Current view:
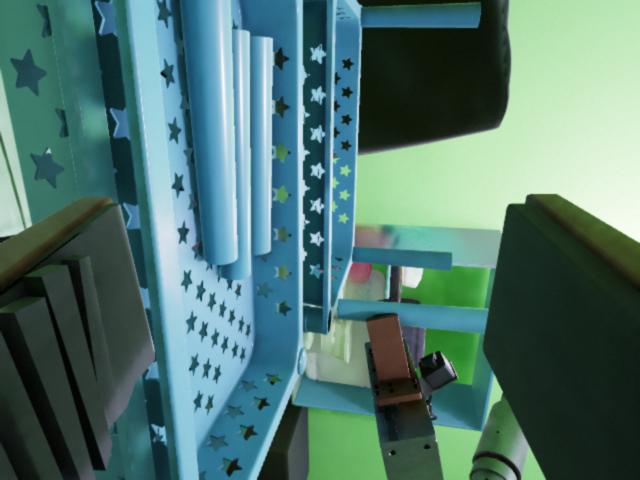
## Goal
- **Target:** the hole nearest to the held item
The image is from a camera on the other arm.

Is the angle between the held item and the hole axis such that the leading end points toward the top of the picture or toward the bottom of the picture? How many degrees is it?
Down, 1°
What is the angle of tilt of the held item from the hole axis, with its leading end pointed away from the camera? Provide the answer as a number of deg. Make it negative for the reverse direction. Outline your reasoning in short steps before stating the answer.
If it were straight, the held item would be seen about 83° from end-on
It's seen about 94° from end-on
Its back end leans 94 - 83 = 11° further from the camera, so its leading end points nearer to the camera
Answer: -11
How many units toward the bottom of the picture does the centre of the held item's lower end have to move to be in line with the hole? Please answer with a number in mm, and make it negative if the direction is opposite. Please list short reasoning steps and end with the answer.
Leading end at (337, 308), hole at (329, 321)
Gap along the axis ≈ 5.3 mm
Pushed straight in, it lands at (331, 308)
Its miss has a component of 13.6 px toward the top of the picture
Scale that way ≈ 1.18 px/mm
Offset = 13.6 / 1.18 = 11.5 mm
Answer: +11.5
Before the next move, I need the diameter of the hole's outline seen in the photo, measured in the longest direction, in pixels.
23 px
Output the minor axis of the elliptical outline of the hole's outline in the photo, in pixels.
3 px
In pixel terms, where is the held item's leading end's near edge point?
(337, 308)
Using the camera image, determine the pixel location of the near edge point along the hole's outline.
(327, 321)
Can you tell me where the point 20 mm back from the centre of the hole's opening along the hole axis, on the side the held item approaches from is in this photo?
(352, 323)
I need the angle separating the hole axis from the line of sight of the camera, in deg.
82°
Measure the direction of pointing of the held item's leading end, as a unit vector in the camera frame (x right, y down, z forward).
[-1.00, -0.09, -0.02]
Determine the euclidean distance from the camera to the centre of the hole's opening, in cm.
38.8 cm
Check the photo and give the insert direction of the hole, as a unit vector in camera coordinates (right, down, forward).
[-0.98, -0.07, 0.18]
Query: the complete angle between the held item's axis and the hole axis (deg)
11°
